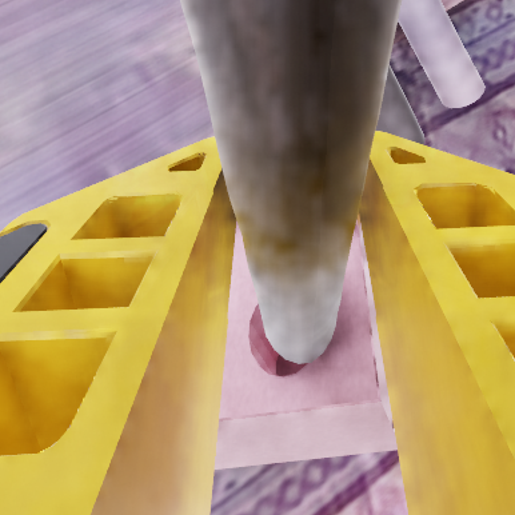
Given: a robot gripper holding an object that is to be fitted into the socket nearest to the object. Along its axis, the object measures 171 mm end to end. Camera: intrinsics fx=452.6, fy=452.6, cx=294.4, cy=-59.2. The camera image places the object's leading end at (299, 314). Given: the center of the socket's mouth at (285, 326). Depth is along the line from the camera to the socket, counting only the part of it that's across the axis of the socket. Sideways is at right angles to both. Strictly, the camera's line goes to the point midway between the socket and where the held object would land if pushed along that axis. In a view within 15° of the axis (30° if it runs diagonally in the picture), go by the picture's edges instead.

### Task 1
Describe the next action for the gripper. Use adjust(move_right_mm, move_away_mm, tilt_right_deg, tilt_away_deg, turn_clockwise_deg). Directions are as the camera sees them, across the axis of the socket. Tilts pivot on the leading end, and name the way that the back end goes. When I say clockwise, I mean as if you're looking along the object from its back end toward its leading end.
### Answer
adjust(-5.2, 3.4, -5, 19, 0)
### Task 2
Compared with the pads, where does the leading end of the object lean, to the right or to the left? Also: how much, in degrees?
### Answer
0°
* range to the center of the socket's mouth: 18.4 cm
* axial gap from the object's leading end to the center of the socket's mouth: 0.0058 m
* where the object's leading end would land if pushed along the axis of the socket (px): (304, 324)
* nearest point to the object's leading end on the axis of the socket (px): (279, 317)
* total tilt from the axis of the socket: 19°
